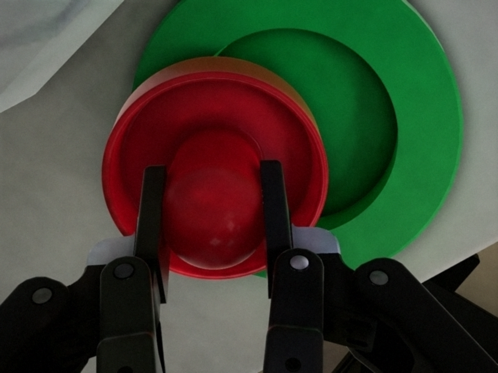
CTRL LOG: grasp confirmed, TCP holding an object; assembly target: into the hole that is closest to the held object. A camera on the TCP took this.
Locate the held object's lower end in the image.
(216, 161)
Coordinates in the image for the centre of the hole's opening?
(286, 139)
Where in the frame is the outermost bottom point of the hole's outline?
(283, 235)
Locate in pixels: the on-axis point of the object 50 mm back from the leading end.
(213, 227)
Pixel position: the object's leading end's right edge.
(321, 159)
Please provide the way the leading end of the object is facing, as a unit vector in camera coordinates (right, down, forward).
[-0.03, -0.41, 0.91]
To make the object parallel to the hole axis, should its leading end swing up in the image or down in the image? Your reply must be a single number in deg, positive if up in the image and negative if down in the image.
-0.7
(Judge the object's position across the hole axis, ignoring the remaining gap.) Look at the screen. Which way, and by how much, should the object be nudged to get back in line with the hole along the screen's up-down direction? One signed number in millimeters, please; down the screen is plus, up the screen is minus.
-7 mm
